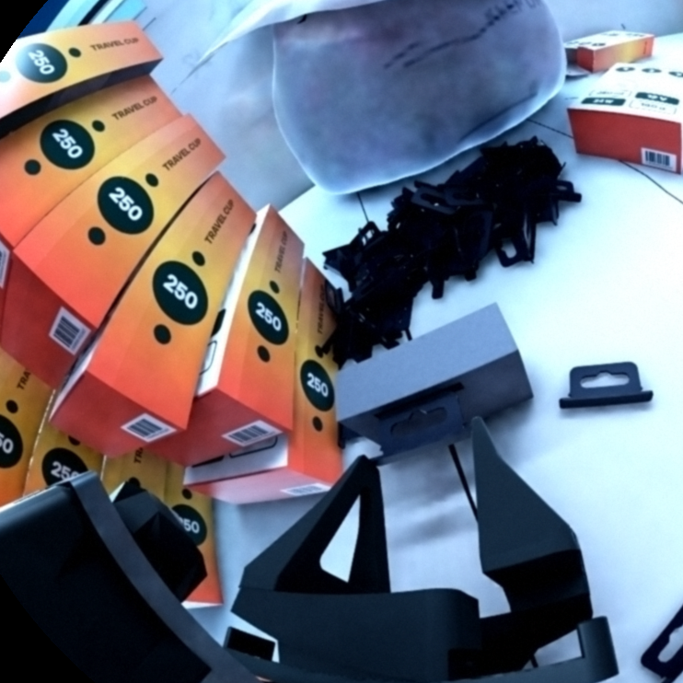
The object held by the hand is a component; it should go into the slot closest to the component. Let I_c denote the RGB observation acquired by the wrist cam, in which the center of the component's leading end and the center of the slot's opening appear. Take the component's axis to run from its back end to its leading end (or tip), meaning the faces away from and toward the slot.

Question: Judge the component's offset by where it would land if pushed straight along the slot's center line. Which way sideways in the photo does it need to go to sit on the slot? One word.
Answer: right
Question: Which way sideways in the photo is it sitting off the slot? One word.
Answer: left
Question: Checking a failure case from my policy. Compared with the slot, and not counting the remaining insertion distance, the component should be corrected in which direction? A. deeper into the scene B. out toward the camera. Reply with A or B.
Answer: A
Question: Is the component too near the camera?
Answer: Yes
